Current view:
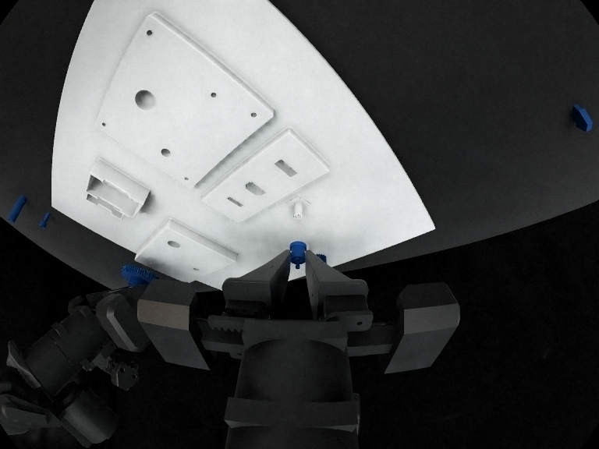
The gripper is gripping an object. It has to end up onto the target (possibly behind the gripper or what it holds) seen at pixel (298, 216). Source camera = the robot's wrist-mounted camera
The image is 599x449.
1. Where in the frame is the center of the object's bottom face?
(298,245)
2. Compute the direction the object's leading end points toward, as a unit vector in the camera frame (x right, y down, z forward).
[0.02, -0.78, 0.62]
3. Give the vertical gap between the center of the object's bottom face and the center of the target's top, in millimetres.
31 mm
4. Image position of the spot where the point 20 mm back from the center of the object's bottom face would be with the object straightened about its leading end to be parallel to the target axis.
(297,266)
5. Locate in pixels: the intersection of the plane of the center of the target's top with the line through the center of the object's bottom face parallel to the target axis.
(298,216)
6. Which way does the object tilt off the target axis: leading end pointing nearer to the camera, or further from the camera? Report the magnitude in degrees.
further, 3°
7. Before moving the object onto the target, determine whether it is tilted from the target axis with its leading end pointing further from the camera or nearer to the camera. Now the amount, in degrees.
further, 3°
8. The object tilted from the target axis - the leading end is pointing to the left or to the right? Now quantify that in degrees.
0°
